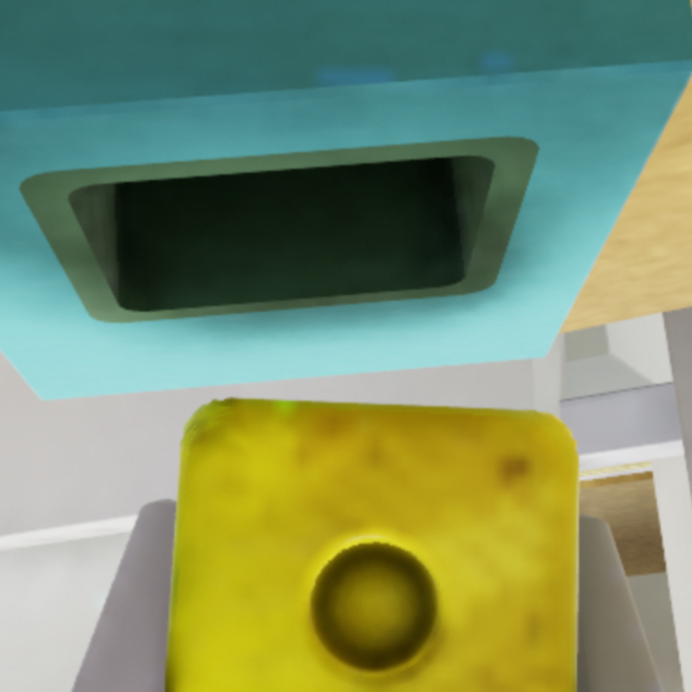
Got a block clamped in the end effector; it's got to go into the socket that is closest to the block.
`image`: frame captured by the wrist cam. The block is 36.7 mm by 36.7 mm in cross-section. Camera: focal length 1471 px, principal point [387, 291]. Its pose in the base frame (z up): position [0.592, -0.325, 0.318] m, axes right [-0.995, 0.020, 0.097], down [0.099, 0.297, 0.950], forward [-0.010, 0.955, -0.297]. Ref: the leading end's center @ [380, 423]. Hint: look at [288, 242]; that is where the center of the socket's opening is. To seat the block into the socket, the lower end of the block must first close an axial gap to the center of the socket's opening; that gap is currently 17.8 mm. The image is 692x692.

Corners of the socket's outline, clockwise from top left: [61, 186], [498, 152], [463, 285], [122, 313]
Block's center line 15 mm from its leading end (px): [374, 571]
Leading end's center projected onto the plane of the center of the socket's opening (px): [364, 260]
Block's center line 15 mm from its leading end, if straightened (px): [394, 570]
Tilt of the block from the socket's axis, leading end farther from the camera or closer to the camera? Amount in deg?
5.5° closer
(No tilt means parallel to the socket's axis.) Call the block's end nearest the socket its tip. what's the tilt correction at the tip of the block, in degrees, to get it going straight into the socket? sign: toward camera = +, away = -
-5.5°
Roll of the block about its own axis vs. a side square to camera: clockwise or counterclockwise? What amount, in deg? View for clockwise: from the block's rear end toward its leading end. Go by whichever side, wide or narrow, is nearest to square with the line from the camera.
0.4° clockwise
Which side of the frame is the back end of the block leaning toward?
Left
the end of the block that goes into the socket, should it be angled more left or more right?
left
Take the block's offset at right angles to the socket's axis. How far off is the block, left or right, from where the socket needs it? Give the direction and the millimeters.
8 mm right
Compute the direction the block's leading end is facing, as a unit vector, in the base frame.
[-0.14, -0.09, -0.99]
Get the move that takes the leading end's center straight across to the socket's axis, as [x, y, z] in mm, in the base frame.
[7.4, -7.9, 0.0]
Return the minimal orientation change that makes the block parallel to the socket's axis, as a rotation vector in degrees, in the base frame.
[5, -8, 0]
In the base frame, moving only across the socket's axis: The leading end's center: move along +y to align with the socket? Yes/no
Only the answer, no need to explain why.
No
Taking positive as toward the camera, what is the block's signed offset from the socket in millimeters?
-8 mm
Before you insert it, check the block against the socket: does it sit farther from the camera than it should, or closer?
Farther
